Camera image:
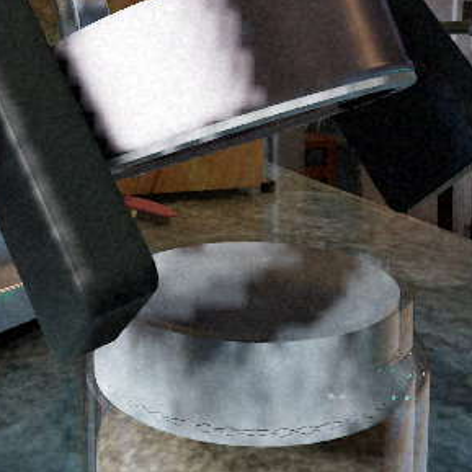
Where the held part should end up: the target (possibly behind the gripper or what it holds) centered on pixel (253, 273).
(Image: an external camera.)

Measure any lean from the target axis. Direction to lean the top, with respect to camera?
Toward the camera.
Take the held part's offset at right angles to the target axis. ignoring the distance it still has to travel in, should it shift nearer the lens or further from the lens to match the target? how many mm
further from the lens, 2.1 mm
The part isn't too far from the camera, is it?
No, it isn't.
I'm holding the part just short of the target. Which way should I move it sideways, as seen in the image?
Right.
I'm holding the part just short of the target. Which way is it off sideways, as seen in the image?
Left.
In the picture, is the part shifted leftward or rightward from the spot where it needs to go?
It's shifted leftward.
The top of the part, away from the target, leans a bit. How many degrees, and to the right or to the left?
17° to the left
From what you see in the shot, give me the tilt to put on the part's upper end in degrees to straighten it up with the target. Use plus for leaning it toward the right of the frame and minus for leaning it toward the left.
17°
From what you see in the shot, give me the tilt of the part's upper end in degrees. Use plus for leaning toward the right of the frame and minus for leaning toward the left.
-17°
